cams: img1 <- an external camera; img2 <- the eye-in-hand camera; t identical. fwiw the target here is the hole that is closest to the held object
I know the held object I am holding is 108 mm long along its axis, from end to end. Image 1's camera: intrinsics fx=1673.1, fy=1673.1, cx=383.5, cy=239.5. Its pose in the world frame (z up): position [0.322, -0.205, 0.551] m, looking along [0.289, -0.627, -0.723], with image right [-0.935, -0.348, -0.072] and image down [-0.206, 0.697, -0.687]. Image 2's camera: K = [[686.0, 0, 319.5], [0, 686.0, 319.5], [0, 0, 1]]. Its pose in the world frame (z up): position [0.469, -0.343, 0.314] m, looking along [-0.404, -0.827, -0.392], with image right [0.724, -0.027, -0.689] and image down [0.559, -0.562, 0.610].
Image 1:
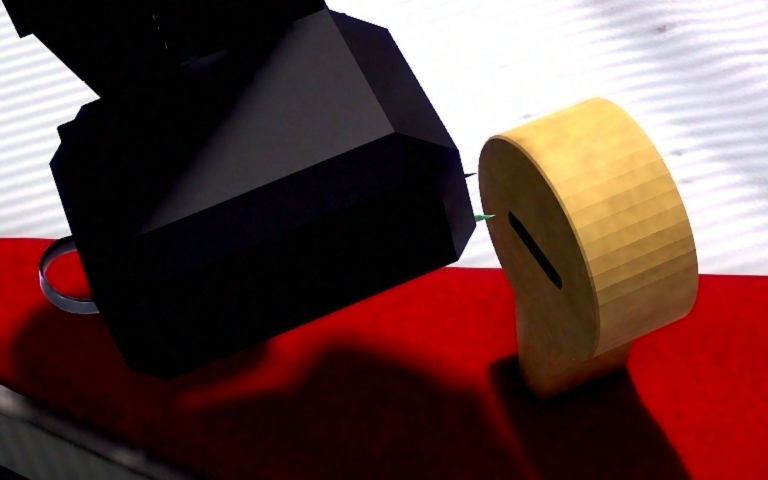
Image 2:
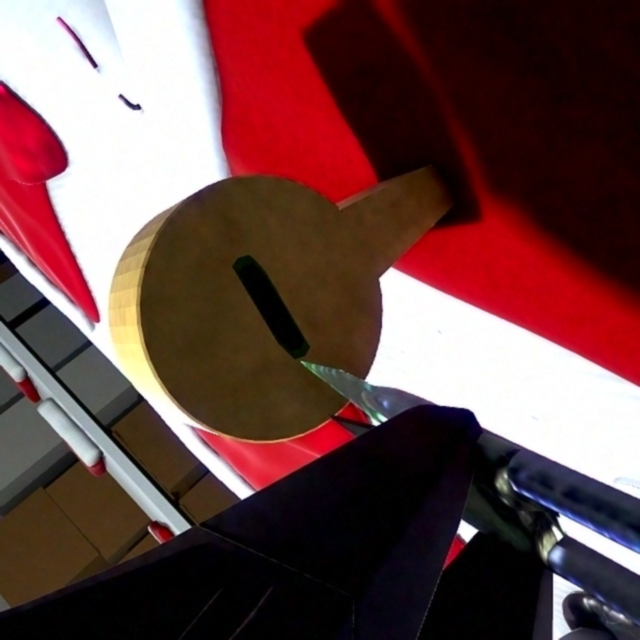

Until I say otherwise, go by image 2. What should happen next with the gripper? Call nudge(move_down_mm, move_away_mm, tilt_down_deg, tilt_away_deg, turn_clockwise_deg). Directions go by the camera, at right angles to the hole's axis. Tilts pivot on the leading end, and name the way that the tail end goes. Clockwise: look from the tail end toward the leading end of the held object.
nudge(-16.6, -9.4, -10, 2, 0)
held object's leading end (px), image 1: (488, 193)
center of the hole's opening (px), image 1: (534, 249)
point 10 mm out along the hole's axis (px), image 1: (497, 265)
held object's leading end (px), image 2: (313, 387)
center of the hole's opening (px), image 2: (272, 308)
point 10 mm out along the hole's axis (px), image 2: (293, 306)
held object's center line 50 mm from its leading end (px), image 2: (454, 466)
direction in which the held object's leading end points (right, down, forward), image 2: [-0.43, -0.15, 0.89]
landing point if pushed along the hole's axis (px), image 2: (309, 386)
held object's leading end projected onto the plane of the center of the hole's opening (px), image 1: (495, 190)
